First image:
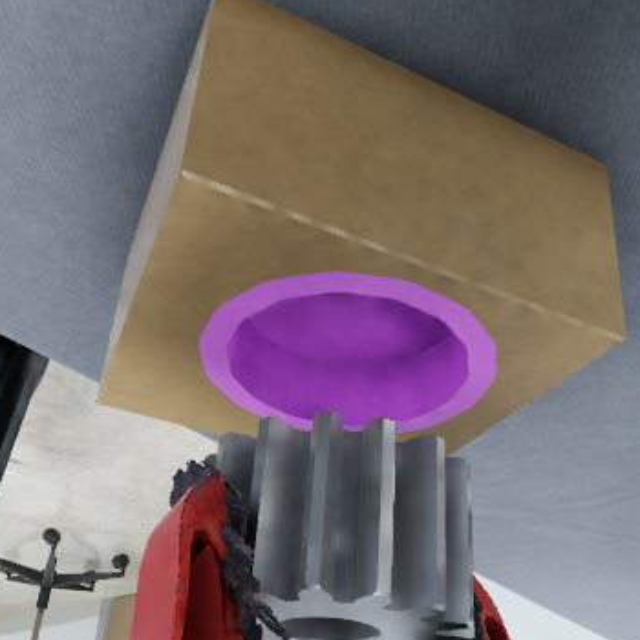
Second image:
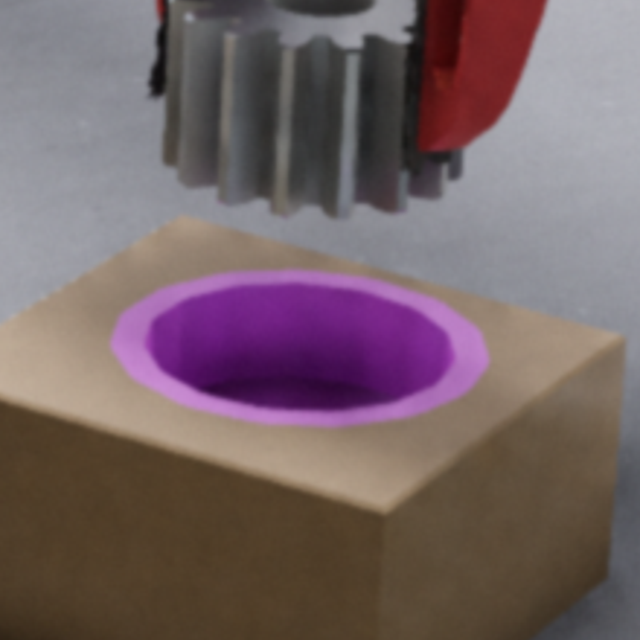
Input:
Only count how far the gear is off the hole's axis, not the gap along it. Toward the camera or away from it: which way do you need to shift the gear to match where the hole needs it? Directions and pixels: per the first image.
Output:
Away

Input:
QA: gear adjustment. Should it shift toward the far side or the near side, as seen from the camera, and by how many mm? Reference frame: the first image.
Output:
Far side, 7.1 mm
